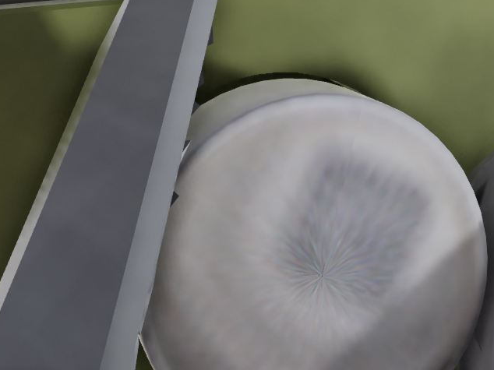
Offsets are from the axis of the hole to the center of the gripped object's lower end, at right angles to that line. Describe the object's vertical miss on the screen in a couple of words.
Too far up

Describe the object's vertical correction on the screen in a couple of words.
Move it down

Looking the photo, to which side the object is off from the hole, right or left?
Left

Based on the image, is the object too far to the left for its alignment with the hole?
Yes
